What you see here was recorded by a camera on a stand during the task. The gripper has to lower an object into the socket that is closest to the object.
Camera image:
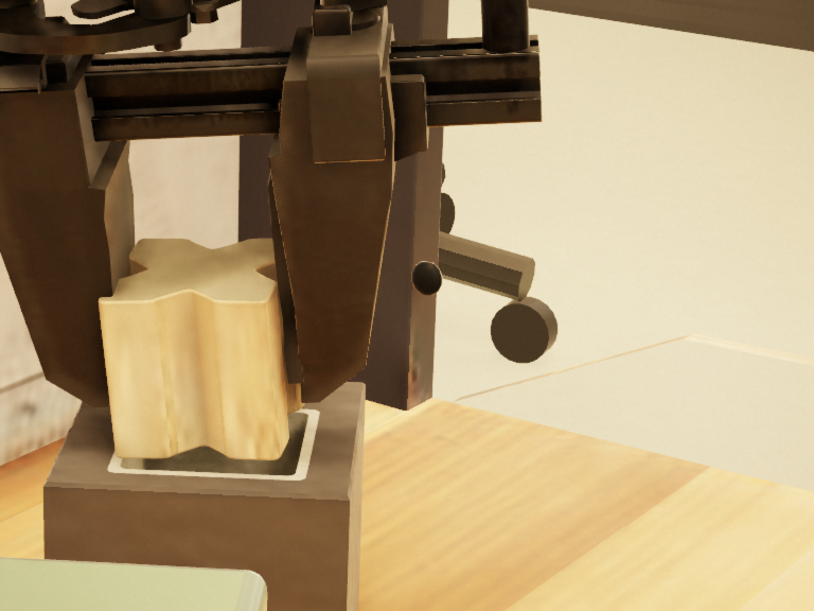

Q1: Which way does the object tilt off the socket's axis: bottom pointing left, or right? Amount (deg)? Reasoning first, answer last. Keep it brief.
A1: Bottom at [215, 423]
20 mm back along its center line: [204, 299]
If it were straight, that would be at [217, 295]
The difference has a component of 13.2 px left
At about 6.89 px/mm, that's 13.2 / 6.89 = 1.9 mm
Its rear end leans asin(1.9 / 20) = 5° that way, so its bottom points right
So: Right, 5°

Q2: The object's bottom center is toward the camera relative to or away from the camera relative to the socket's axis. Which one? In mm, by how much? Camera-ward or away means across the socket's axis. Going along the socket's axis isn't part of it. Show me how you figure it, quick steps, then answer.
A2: Bottom at [215, 423], socket at [217, 439]
Gap along the axis ≈ 2.8 mm
Pushed straight in, it lands at [215, 440]
Its miss has a component of 1.0 px toward the camera
Scale that way ≈ 2.48 px/mm
Offset = 1.0 / 2.48 = 0.4 mm
So: Toward, 0.4 mm

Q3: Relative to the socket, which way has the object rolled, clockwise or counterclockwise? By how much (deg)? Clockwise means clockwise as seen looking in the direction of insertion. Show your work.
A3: Across its bottom, its midline runs from [135, 422] to [297, 424]
Matched to the socket, that would run from [133, 426] to [298, 420]
So it's rolled about 6° clockwise
So: Clockwise, 6°

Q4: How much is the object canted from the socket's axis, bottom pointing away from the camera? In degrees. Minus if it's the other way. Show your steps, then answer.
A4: Bottom at [215, 423]
20 mm back along its center line: [204, 299]
If it were straight, that would be at [217, 295]
The difference has a component of 3.0 px toward the camera
At about 2.14 px/mm, that's 3.0 / 2.14 = 1.4 mm
Its rear end leans asin(1.4 / 20) = 4° that way, so its bottom points away from the camera
So: 4

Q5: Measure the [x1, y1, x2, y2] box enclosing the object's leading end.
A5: [114, 387, 312, 461]

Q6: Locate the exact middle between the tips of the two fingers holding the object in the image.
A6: [211, 371]

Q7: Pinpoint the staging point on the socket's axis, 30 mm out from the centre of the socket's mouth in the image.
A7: [219, 247]

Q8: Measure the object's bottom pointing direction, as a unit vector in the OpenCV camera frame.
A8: [0.05, 0.92, 0.39]

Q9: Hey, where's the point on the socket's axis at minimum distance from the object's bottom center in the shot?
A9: [217, 422]

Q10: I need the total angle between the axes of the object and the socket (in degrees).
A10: 7°
